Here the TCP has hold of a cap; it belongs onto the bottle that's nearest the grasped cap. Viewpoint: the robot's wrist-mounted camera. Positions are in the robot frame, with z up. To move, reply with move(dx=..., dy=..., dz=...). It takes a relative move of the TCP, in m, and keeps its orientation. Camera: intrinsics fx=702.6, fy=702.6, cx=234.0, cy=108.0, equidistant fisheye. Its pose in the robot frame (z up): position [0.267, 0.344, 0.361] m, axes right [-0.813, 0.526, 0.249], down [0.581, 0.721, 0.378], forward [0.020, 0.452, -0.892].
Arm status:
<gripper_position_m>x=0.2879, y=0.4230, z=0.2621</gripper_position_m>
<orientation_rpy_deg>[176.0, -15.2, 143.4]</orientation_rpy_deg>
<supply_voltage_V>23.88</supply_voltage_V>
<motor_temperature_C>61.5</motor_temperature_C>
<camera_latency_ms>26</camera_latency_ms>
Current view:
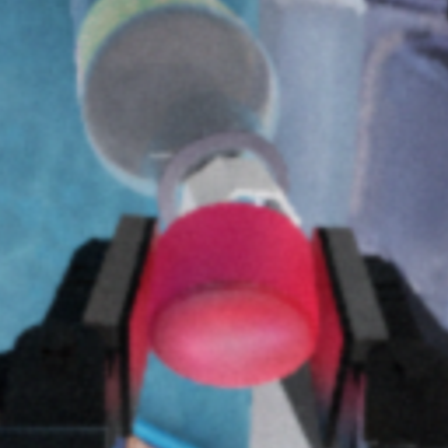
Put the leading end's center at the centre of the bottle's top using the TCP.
move(dx=-0.0026, dy=0.0096, dz=-0.0177)
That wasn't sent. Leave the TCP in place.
move(dx=0.0000, dy=0.0000, dz=0.0000)
